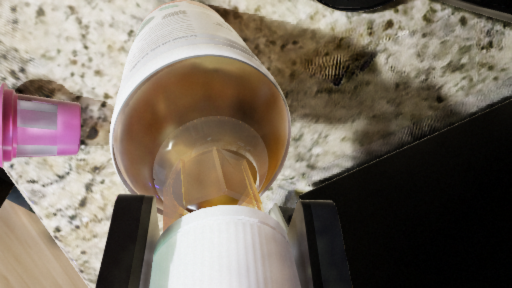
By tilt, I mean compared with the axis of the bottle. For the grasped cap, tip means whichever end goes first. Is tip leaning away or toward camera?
toward
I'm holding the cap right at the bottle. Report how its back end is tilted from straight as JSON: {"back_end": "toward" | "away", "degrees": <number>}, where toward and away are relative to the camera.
{"back_end": "away", "degrees": 7.8}
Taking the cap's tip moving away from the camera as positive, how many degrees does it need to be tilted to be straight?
7.8°
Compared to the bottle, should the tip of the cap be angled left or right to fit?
Left.
